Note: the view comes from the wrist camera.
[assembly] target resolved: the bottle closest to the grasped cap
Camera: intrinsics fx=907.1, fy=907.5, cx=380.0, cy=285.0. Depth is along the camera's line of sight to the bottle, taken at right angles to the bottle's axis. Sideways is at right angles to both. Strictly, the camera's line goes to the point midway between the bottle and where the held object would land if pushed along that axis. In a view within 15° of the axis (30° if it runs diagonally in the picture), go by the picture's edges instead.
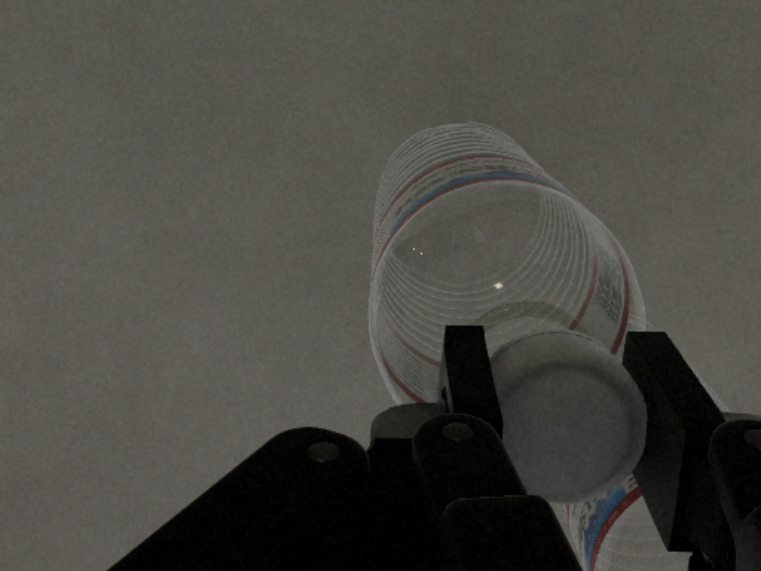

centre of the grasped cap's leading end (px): (550, 402)
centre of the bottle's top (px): (525, 374)
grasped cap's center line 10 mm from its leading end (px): (561, 422)
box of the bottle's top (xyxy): [451, 303, 600, 443]
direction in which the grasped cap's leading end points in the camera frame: [0.01, -0.20, 0.98]
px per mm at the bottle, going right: 5.1
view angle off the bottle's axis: 24°
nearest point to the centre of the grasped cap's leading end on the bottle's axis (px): (537, 406)
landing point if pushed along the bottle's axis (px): (537, 371)

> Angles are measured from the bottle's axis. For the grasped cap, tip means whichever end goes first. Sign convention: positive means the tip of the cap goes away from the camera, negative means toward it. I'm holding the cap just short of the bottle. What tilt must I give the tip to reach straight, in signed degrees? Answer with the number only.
-4

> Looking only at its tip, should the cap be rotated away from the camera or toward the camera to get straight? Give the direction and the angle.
Toward the camera, 4°
